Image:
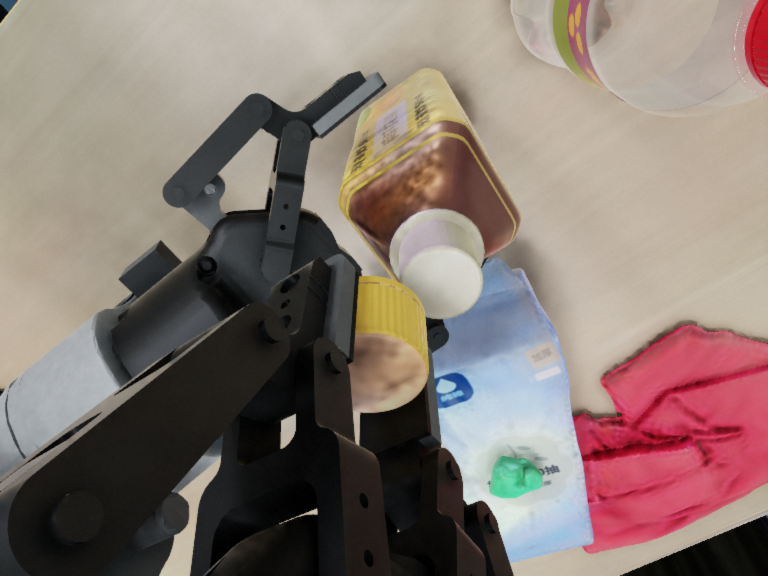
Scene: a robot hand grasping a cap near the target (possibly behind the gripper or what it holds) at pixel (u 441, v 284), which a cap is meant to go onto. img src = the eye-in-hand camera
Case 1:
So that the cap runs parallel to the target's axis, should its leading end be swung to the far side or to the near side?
Far side
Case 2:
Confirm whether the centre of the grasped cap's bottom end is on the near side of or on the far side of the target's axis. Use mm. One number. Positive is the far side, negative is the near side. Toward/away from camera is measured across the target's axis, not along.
+5
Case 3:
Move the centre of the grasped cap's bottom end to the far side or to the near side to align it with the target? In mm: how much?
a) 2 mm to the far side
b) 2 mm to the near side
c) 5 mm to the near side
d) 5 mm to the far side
c
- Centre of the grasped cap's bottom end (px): [370, 319]
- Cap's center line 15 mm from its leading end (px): [369, 356]
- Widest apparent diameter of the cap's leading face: 110 px
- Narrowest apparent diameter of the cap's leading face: 82 px
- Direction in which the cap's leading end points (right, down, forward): [0.00, -0.62, 0.78]
